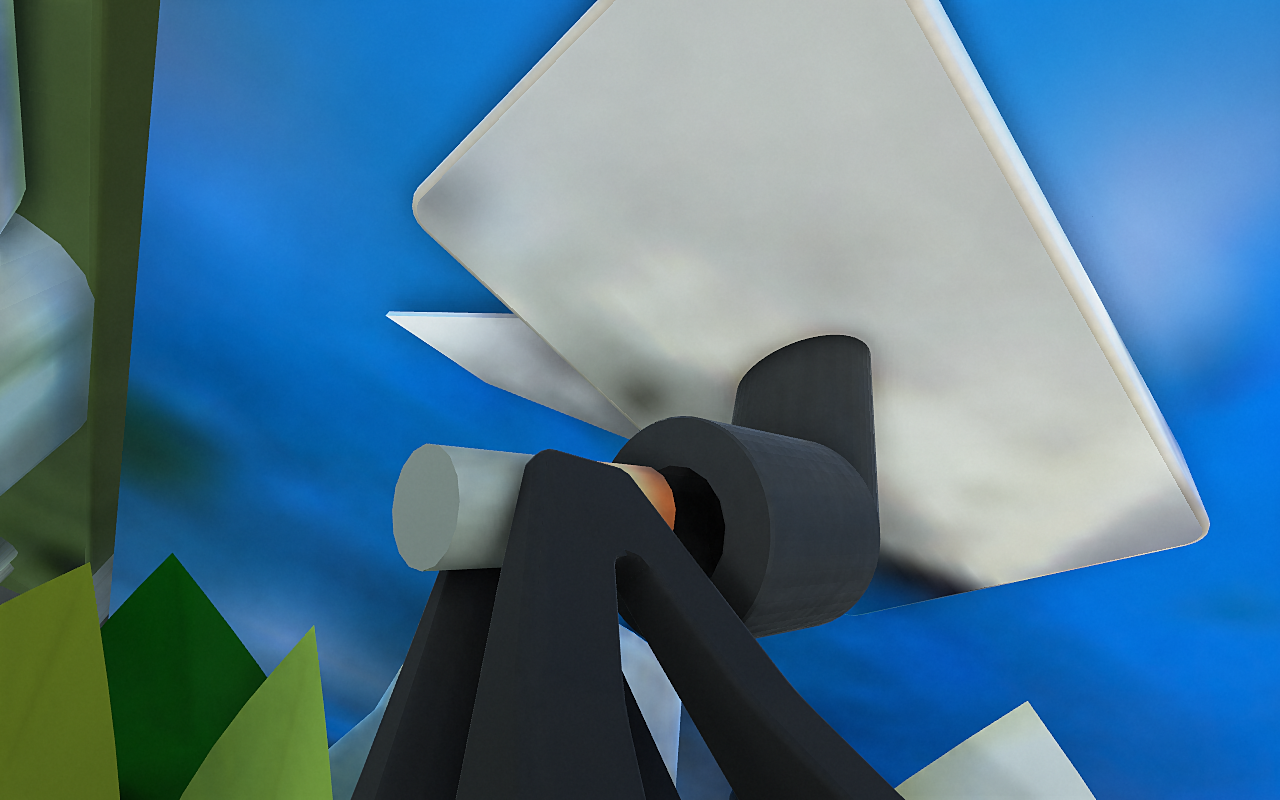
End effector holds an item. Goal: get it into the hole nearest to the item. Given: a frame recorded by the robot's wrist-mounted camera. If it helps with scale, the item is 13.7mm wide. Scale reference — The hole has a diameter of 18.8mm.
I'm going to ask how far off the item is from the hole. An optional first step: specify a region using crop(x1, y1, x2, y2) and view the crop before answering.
crop(380, 200, 920, 740)
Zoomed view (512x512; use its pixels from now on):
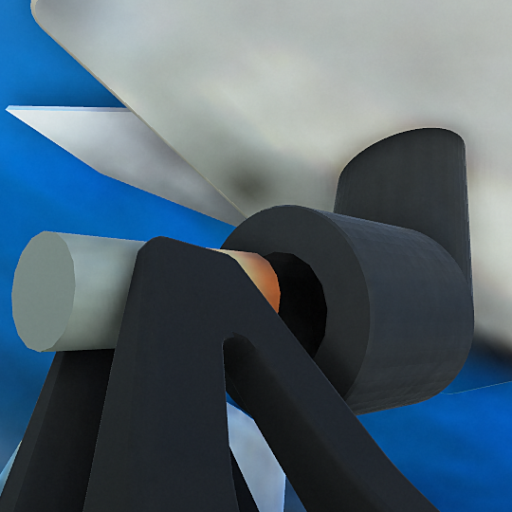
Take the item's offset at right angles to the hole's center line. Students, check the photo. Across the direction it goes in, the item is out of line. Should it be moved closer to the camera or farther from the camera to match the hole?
Closer
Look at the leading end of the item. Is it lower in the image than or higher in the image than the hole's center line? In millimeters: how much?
2.4 mm higher
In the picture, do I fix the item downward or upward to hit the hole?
Fix it downward in the picture.
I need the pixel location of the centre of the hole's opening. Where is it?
[277, 312]
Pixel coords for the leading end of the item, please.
[245, 296]
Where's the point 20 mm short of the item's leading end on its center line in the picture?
[145, 293]
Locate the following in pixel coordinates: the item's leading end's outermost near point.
[280, 296]
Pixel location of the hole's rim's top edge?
[278, 251]
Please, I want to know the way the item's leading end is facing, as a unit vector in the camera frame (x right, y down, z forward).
[0.67, 0.14, 0.73]
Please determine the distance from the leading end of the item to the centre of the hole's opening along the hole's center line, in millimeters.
3.6
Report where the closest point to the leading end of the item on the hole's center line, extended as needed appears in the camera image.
[262, 312]
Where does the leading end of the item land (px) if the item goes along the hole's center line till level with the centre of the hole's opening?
[260, 296]
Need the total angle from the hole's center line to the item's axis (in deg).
0
